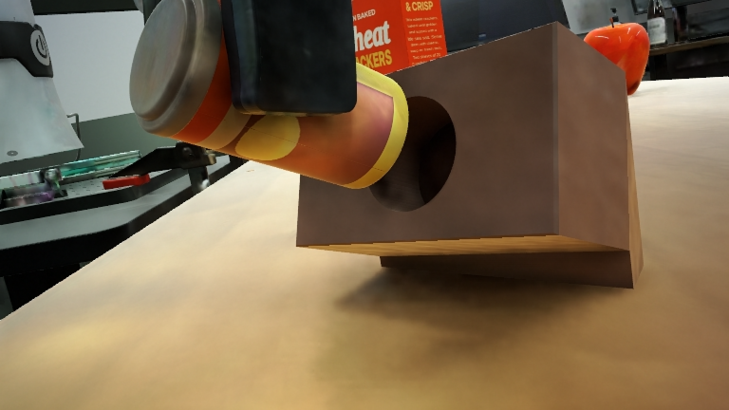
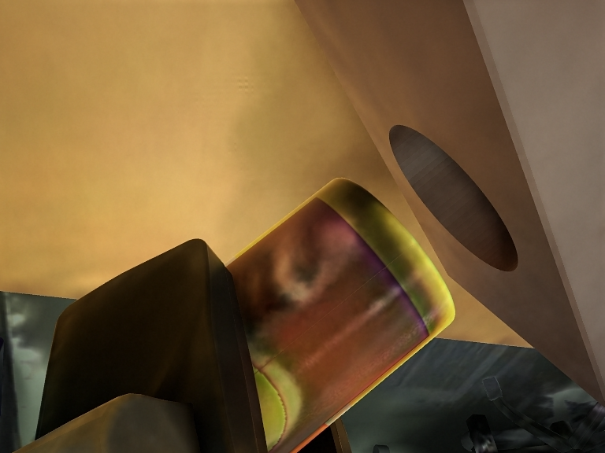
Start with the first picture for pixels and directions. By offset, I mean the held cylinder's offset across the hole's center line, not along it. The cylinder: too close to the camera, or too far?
Too far

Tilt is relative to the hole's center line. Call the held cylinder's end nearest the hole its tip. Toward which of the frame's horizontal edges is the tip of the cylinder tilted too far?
Toward the bottom edge

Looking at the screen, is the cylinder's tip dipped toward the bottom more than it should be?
Yes

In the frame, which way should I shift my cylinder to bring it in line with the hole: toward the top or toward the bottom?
bottom

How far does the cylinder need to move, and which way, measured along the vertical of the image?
1.9 mm toward the bottom

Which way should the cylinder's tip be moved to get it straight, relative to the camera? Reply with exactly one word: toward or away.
away

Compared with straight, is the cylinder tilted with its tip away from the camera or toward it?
It's tilted with its tip toward the camera.
